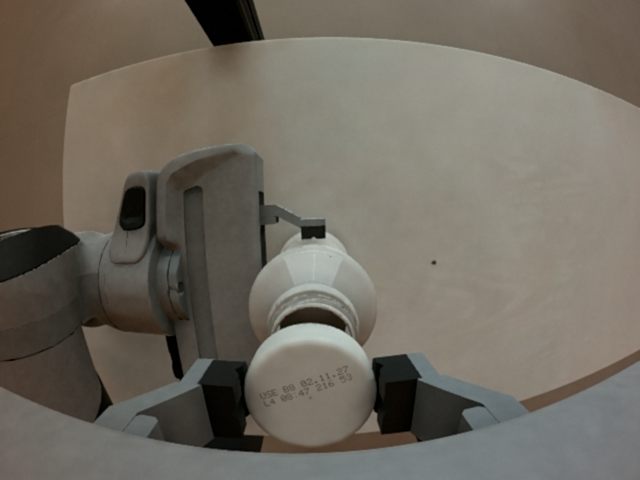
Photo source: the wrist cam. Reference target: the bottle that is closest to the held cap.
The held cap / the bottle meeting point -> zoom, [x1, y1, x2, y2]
[220, 270, 420, 470]
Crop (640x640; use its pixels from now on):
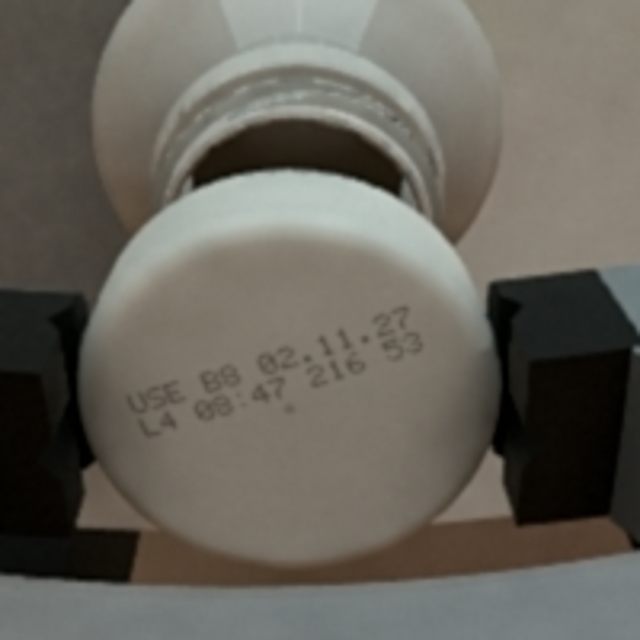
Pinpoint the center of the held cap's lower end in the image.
[289, 351]
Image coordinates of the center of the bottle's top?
[296, 237]
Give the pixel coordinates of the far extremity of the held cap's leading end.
[288, 505]
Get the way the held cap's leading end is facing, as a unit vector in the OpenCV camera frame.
[-0.02, 0.00, 1.00]
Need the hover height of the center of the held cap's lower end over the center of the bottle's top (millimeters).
23.3
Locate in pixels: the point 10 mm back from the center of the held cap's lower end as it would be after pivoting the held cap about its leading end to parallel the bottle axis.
[288, 407]
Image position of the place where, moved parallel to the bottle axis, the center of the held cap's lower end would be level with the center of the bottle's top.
[291, 251]
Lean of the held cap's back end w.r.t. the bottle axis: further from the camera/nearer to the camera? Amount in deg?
6 deg nearer
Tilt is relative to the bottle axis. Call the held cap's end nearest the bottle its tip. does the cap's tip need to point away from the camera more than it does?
no
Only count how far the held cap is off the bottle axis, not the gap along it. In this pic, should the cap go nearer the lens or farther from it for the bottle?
Nearer
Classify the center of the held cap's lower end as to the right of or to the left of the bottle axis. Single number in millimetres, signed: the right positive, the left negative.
-0.5
